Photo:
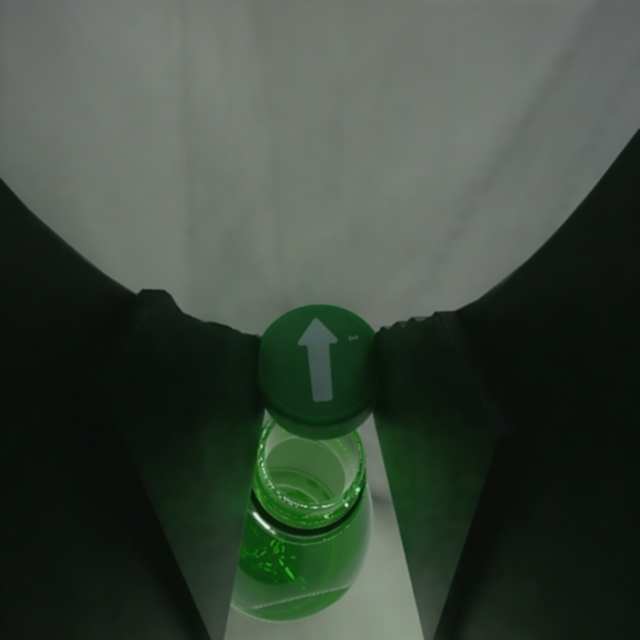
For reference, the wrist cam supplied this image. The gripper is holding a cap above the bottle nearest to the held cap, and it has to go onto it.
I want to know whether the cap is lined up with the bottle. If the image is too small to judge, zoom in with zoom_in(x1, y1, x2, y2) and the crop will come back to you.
zoom_in(160, 250, 550, 640)
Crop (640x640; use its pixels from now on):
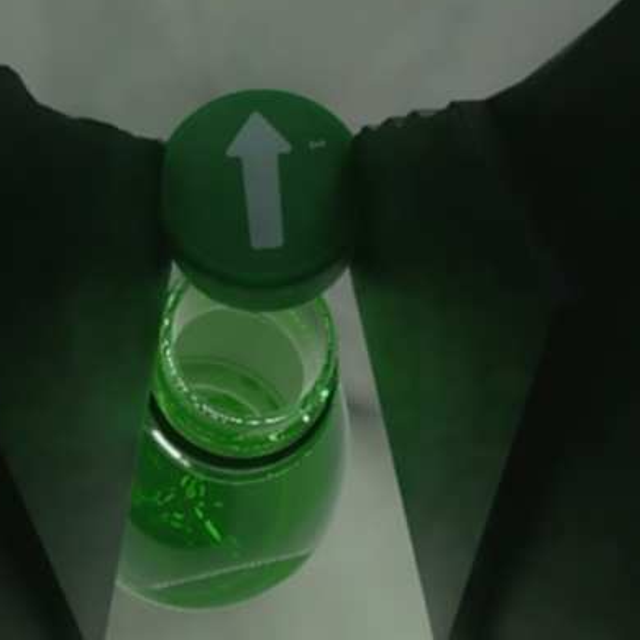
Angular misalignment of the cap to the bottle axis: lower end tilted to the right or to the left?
Right
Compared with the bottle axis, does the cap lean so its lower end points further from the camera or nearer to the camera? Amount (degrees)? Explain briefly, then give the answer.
Lower end at (262, 212)
10 mm back along its center line: (261, 185)
If it were straight, that would be at (272, 177)
The difference has a component of 10.3 px nearer to the camera
At about 6.18 px/mm, that's 10.3 / 6.18 = 1.7 mm
Its rear end leans asin(1.7 / 10) = 10° that way, so its lower end points further from the camera
Answer: 10° further
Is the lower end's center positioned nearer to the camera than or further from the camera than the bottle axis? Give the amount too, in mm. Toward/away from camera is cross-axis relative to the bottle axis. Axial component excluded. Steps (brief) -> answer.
Lower end at (262, 212), bottle at (250, 332)
Gap along the axis ≈ 3.6 mm
Pushed straight on, it lands at (259, 223)
Its miss has a component of 105.9 px further from the camera
Scale that way ≈ 6.36 px/mm
Offset = 105.9 / 6.36 = 16.7 mm
Answer: 16.7 mm further
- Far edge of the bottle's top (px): (275, 254)
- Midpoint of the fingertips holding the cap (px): (260, 132)
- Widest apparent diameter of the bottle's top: 181 px
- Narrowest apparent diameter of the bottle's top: 171 px
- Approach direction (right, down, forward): [-0.14, 0.59, 0.80]
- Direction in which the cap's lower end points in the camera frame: [0.01, 0.49, 0.87]
